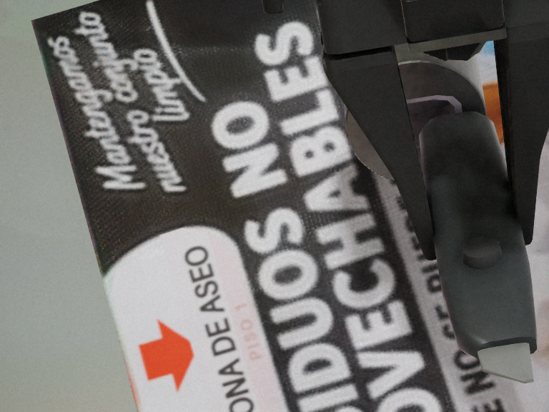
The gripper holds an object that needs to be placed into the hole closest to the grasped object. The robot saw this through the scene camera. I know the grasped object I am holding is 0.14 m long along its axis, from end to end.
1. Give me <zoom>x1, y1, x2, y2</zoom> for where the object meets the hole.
<zoom>309, 30, 549, 270</zoom>
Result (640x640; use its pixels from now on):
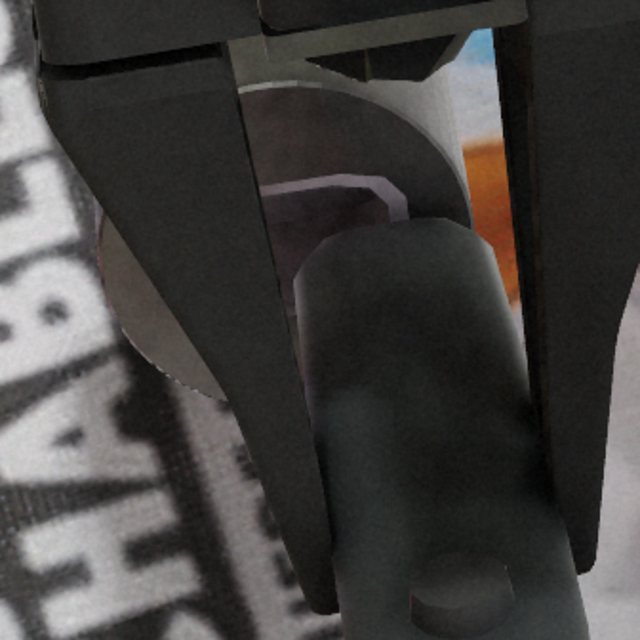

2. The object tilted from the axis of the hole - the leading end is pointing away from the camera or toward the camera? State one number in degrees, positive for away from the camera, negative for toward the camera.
-1

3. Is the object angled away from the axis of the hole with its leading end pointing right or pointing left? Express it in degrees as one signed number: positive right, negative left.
-1

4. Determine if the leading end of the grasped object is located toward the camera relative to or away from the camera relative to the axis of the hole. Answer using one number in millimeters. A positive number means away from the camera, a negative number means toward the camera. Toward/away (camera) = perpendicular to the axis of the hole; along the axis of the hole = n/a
3
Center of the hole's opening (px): [286, 250]
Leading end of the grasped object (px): [390, 256]
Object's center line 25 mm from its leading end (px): [410, 363]
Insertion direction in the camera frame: [0.00, -0.53, 0.85]
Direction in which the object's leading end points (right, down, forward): [-0.03, -0.54, 0.84]

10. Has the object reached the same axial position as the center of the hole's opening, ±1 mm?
Yes
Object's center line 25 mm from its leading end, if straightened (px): [405, 362]
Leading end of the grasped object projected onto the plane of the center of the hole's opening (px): [389, 255]
